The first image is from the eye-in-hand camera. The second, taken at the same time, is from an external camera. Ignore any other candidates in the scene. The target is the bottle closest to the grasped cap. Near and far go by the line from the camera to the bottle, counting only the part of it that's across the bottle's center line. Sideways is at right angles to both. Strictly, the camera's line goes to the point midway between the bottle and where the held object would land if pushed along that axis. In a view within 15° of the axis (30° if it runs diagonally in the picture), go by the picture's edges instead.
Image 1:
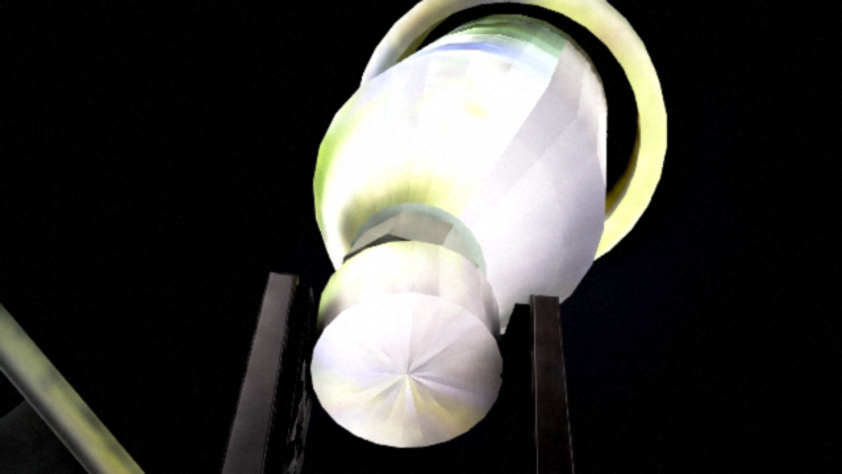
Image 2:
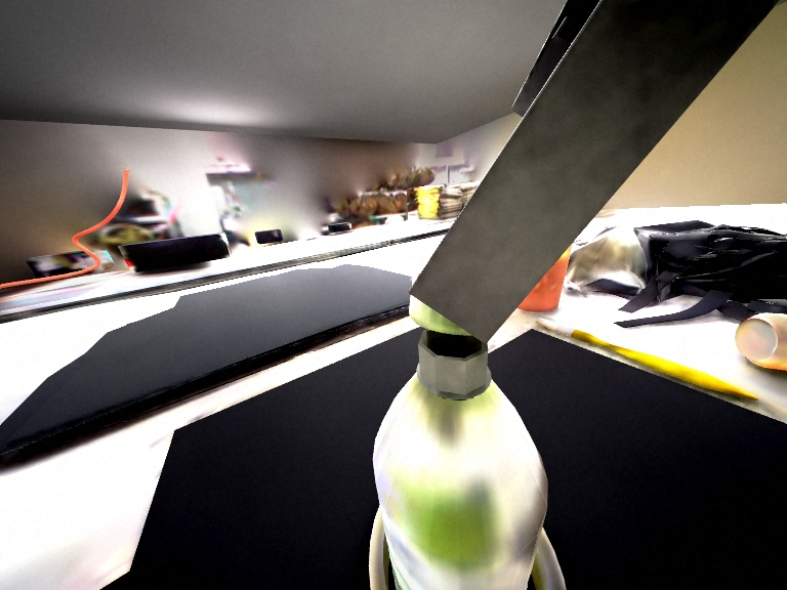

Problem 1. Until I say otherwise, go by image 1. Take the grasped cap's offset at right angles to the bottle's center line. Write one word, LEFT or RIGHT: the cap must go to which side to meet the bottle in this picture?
LEFT
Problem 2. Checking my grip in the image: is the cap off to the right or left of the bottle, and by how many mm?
Right, 2.4 mm
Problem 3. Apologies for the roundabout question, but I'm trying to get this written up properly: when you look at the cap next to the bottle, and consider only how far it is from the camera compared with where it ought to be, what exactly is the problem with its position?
It's too close to the camera
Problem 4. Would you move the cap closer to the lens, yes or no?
No
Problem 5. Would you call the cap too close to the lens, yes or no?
Yes
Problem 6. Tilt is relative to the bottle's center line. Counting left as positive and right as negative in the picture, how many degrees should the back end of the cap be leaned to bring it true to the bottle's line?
14°
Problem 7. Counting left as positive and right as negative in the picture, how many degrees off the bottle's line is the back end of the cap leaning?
-14°
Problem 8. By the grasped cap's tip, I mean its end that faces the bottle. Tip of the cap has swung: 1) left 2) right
1
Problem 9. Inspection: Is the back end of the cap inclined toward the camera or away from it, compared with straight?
The back end is inclined 2° away from the camera.
